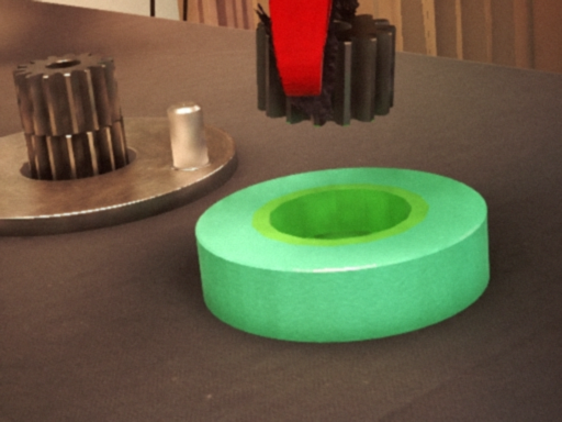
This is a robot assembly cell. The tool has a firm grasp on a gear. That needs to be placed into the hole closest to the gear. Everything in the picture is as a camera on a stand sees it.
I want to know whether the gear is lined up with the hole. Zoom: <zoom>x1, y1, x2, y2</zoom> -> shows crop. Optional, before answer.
<zoom>240, 30, 520, 310</zoom>
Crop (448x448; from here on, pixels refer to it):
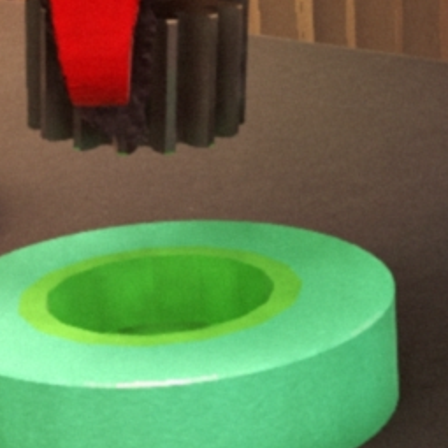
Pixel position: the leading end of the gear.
(134, 121)
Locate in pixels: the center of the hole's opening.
(159, 292)
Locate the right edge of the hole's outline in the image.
(274, 283)
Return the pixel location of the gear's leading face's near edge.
(136, 156)
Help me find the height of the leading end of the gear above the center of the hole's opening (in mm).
35.7 mm
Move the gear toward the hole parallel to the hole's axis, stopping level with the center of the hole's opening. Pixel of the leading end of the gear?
(149, 293)
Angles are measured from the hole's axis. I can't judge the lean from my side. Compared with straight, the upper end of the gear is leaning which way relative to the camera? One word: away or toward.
toward
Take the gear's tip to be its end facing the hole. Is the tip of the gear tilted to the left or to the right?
The tip is tilted to the left.
